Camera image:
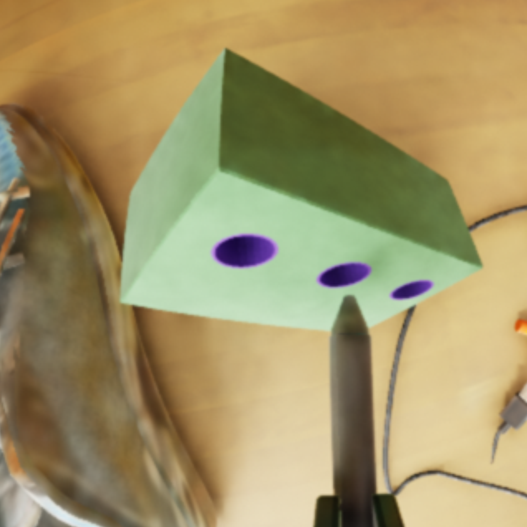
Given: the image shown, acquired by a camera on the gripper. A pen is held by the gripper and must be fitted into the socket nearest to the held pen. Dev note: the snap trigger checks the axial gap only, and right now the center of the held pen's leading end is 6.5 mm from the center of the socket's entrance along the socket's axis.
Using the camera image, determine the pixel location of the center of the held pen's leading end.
[349, 294]
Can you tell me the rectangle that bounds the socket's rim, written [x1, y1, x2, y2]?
[319, 263, 368, 286]
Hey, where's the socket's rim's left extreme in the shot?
[319, 281]
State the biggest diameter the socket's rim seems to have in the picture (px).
50 px
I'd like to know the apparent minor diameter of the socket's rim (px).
21 px
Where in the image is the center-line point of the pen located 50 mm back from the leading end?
[354, 466]
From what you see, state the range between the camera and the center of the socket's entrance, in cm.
11.9 cm
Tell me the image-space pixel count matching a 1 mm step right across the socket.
3.3
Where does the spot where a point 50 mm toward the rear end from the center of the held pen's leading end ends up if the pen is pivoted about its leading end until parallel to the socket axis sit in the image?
[392, 465]
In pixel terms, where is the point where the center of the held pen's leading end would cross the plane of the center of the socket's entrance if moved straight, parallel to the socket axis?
[344, 275]
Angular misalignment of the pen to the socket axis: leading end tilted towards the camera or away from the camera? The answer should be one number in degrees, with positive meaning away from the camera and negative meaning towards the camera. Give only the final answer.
-9
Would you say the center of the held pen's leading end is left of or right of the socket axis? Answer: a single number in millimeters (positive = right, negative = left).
0.2
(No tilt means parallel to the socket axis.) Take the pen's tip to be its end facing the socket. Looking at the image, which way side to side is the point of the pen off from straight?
Right
